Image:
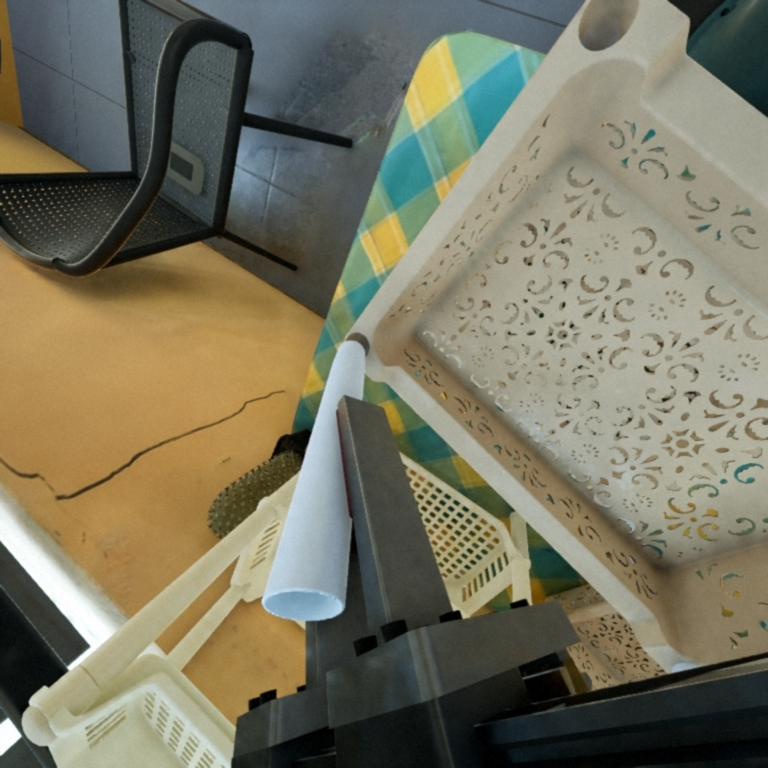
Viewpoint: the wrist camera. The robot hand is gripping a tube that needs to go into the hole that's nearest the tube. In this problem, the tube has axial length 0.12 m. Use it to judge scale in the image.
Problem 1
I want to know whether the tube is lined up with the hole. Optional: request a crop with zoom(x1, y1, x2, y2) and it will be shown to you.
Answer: zoom(220, 280, 380, 440)
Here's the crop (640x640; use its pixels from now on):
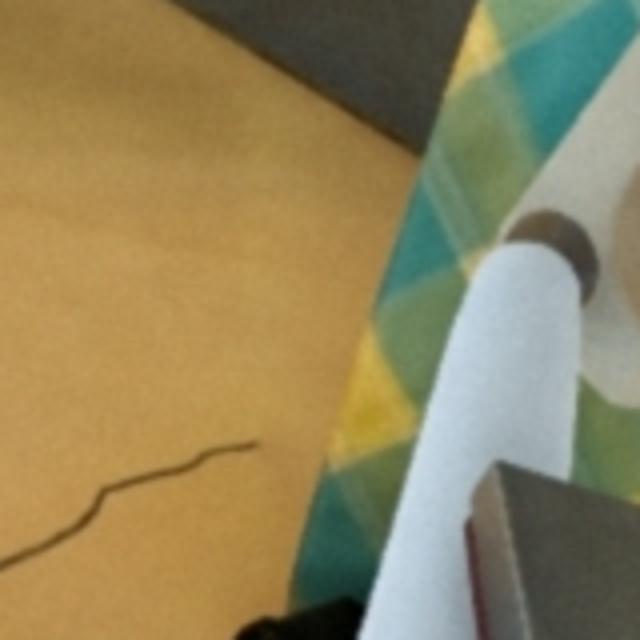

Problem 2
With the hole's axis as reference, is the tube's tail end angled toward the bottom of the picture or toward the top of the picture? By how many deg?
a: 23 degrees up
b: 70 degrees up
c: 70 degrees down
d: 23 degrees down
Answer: d

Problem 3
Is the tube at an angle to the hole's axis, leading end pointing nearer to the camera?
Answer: No

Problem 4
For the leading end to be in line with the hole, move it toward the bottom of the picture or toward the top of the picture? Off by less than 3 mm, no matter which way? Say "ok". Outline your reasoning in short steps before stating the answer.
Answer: Leading end at [526, 289], hole at [550, 264]
Gap along the axis ≈ 7.7 mm
Pushed straight in, it lands at [551, 279]
Its miss has a component of 14.5 px toward the bottom of the picture
Scale that way ≈ 6.75 px/mm
Offset = 14.5 / 6.75 = 2.1 mm
Final answer: ok

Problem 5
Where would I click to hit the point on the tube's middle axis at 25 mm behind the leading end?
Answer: [509, 382]

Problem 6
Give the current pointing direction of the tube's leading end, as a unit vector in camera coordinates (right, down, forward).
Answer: [-0.01, -0.56, 0.83]

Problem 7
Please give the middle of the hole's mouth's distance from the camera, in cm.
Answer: 16.9 cm

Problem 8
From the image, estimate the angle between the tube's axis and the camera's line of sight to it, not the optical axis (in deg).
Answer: 28

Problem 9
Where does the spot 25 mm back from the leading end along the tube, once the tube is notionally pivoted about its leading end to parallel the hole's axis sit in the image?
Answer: [428, 328]

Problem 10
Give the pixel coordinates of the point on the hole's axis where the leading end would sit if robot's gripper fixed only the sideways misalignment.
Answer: [525, 273]
